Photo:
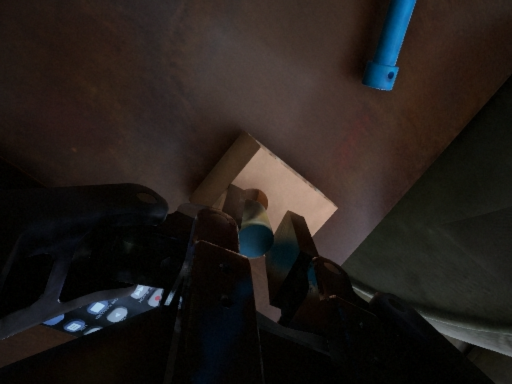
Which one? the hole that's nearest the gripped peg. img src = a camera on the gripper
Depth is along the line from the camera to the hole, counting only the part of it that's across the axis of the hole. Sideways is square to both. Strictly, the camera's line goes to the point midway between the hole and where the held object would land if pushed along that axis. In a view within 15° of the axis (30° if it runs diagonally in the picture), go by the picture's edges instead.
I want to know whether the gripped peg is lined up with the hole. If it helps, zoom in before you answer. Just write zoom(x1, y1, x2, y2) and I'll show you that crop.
zoom(210, 170, 310, 270)
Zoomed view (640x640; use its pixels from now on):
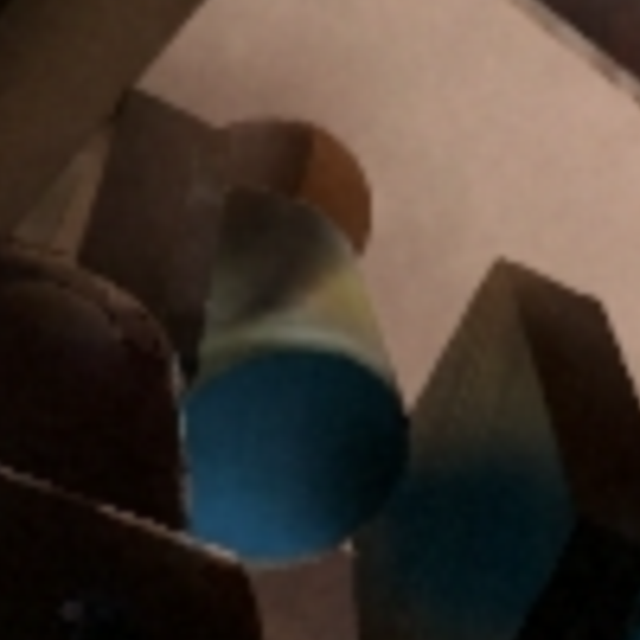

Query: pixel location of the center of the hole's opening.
(246, 238)

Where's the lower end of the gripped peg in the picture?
(229, 293)

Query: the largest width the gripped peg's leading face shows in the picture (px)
263

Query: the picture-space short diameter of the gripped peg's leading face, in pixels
215

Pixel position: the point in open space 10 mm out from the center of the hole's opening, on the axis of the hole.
(298, 315)

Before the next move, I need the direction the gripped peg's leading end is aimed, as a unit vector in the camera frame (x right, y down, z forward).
[-0.16, -0.50, 0.85]

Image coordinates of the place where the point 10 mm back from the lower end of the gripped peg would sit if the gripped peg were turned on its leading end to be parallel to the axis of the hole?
(281, 375)

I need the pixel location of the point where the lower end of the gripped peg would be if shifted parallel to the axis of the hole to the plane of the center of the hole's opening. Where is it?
(216, 273)

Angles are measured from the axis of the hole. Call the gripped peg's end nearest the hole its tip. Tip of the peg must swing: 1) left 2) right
1
